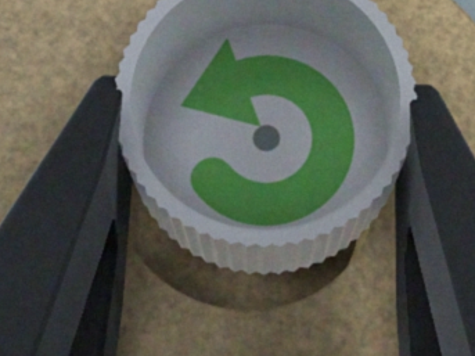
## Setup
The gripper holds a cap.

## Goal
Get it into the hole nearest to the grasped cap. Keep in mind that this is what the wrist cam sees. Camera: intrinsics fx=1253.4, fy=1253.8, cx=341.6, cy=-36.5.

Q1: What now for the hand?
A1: Tilt the cap's top 6° right and 8° away from the camera, pivoting on its bottom. Move the cap 0.7 mm left and 1.5 mm towards the camera. Then guide it straight in.
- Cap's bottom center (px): (266, 142)
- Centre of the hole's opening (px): (246, 176)
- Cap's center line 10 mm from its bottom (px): (266, 116)
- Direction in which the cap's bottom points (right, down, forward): [-0.05, 0.42, 0.91]
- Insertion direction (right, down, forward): [-0.20, 0.50, 0.85]
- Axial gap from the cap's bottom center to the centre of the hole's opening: 8.2 mm
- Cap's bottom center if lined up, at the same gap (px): (256, 151)
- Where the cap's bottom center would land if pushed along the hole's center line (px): (256, 167)
